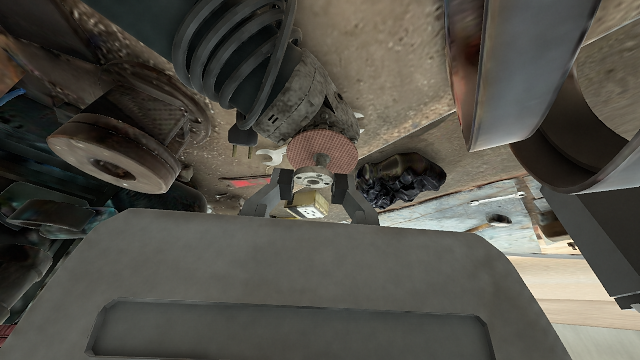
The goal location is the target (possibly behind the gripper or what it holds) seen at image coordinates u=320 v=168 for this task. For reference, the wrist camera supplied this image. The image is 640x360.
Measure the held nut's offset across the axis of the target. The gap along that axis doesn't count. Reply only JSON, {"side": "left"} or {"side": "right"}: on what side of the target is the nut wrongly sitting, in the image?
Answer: {"side": "left"}
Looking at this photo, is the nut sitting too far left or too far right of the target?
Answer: It's sitting too far left.
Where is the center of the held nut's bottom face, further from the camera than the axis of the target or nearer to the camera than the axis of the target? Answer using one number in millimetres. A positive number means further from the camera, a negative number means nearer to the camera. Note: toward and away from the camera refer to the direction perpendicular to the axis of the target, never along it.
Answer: -9.8
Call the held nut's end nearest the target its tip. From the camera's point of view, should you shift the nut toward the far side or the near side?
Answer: The far side
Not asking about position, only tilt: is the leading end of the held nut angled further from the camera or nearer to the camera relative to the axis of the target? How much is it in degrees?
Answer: 12 degrees nearer
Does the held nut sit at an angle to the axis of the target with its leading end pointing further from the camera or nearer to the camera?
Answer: nearer
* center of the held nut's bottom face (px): [313, 174]
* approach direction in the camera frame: [0.10, -0.82, 0.57]
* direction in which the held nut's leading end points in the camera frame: [0.06, -0.92, 0.39]
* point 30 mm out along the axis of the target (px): [316, 199]
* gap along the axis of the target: 14.8 mm
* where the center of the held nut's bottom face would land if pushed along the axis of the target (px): [315, 160]
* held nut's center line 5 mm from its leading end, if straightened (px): [313, 180]
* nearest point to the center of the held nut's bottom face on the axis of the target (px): [318, 182]
